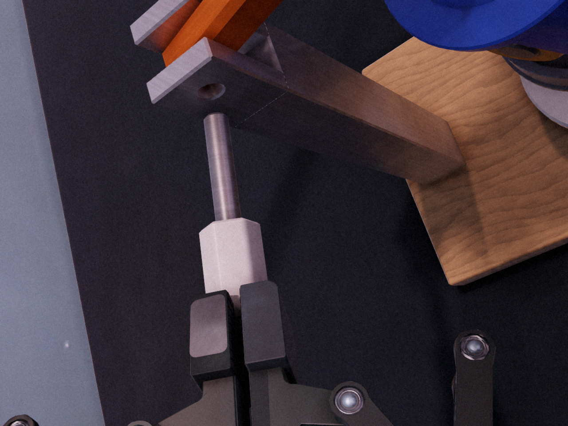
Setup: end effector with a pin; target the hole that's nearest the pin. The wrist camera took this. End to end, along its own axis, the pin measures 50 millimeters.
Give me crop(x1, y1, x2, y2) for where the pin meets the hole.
crop(140, 60, 310, 230)
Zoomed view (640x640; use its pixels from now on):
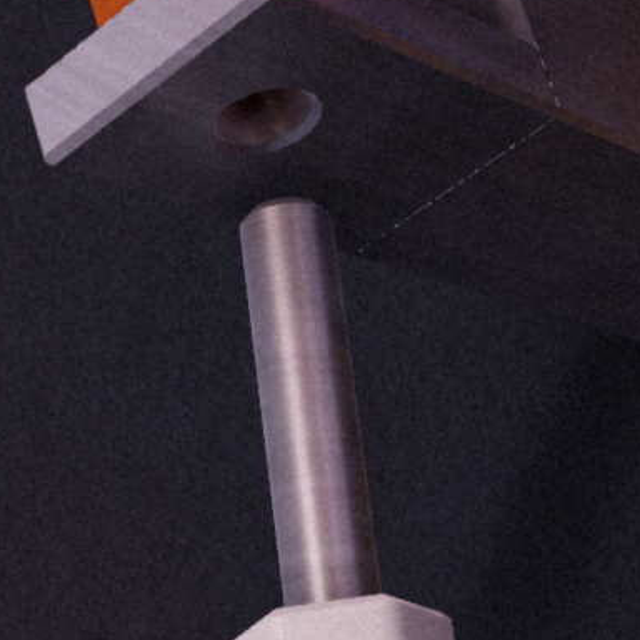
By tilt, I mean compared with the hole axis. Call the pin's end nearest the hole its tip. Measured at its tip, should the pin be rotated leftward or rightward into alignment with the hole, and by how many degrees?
Leftward, 9°
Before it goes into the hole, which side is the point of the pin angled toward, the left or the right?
It's angled toward the right.
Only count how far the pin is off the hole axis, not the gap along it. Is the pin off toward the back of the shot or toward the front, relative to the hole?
Toward the back
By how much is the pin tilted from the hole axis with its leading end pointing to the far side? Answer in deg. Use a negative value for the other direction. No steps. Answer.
-1
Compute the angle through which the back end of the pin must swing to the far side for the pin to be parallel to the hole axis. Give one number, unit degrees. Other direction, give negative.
-1
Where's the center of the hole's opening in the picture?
(264, 120)
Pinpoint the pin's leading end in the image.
(284, 211)
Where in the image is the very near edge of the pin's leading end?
(278, 191)
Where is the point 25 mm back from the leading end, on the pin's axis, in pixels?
(330, 579)
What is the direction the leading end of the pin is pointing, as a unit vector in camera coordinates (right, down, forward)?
[-0.14, -0.95, 0.29]
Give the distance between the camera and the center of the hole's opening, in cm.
15.2 cm
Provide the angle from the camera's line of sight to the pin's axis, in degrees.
64 deg
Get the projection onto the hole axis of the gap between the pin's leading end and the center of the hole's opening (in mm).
3.6 mm
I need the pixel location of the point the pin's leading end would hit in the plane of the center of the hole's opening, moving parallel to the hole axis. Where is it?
(269, 164)
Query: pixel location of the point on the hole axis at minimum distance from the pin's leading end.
(279, 169)
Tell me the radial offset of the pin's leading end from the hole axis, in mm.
5.6 mm
